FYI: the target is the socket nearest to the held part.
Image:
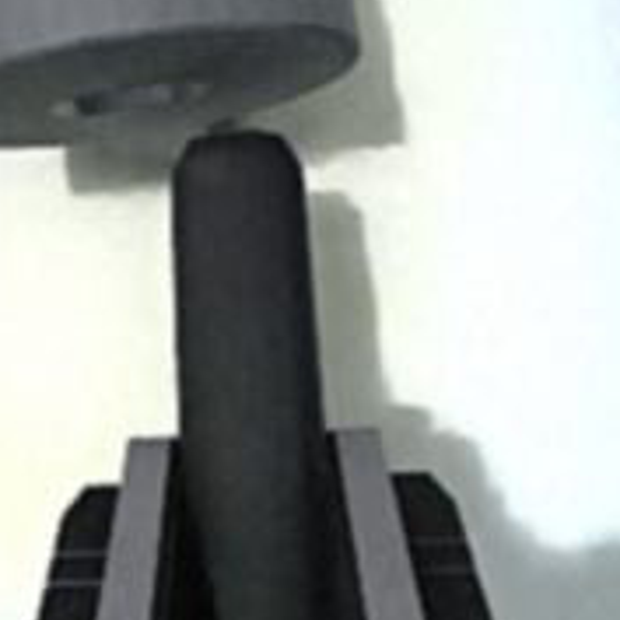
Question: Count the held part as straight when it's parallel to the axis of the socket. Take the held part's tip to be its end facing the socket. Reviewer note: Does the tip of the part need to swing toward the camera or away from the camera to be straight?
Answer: The tip needs to swing 14.8° toward the camera.
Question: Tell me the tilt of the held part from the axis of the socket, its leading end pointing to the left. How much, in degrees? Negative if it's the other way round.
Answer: -6.4
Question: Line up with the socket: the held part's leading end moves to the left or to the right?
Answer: Left
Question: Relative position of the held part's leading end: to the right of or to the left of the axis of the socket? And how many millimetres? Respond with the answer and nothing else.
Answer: Right, 12.4 mm
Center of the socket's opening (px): (131, 99)
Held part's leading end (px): (234, 139)
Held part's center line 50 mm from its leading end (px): (259, 550)
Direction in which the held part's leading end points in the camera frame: [-0.04, -0.91, 0.40]
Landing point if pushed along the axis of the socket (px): (224, 84)
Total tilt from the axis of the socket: 16.0°
